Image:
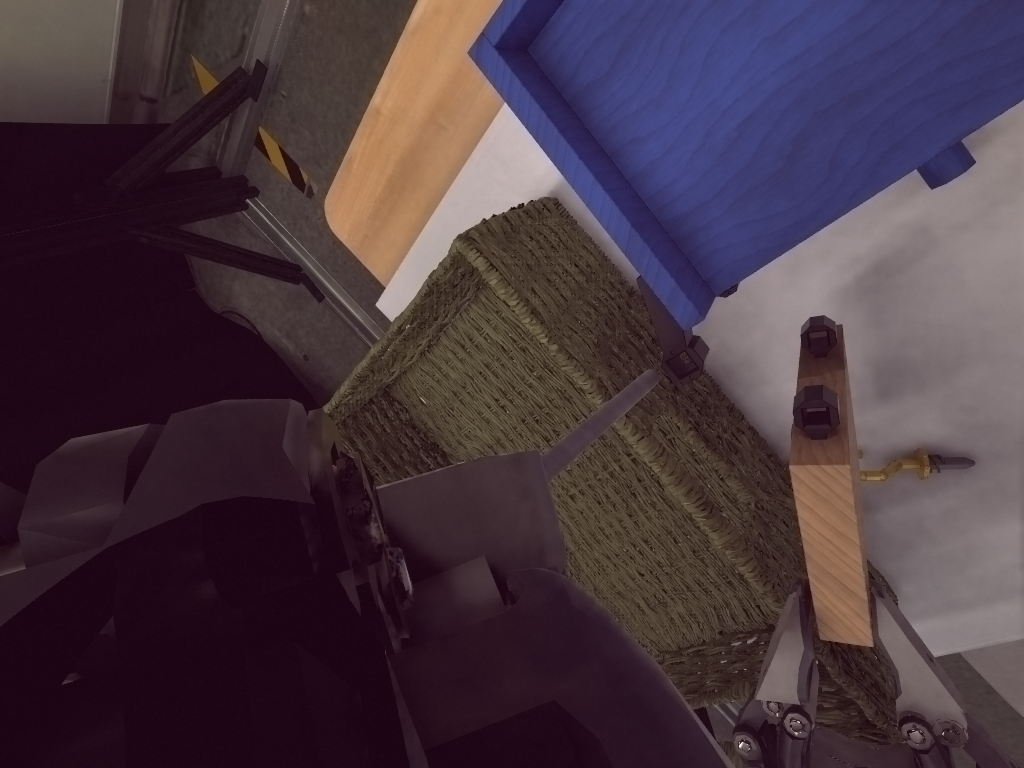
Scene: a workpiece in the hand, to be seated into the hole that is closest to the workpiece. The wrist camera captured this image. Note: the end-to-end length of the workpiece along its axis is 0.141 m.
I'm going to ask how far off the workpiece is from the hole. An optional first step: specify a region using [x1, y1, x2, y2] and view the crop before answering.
[590, 310, 710, 430]
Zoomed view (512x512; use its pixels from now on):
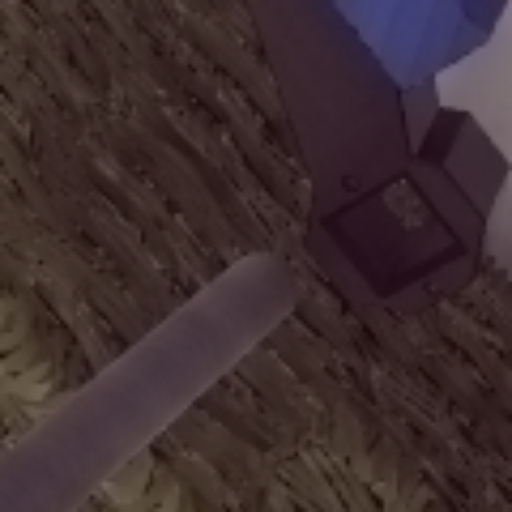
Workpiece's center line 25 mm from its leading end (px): [166, 371]
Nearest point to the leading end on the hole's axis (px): [385, 252]

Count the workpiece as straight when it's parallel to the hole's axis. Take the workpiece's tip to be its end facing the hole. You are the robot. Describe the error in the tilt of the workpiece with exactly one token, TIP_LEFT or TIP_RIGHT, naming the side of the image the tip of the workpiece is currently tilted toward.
TIP_RIGHT

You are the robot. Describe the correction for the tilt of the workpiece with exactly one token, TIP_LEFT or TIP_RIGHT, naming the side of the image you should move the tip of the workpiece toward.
TIP_LEFT
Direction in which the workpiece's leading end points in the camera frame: [0.55, -0.31, 0.78]
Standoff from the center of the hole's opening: 3.2 mm

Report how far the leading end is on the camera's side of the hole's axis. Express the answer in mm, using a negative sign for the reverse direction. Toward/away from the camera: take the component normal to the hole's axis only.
-6.2

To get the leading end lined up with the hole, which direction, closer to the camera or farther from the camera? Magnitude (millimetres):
6.2 mm closer
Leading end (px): [278, 273]
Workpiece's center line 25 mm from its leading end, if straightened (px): [197, 416]
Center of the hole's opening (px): [393, 235]
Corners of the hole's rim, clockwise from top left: [328, 221], [405, 177], [460, 250], [382, 292]

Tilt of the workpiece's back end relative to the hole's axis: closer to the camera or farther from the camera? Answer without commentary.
Closer
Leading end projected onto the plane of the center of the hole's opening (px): [288, 257]
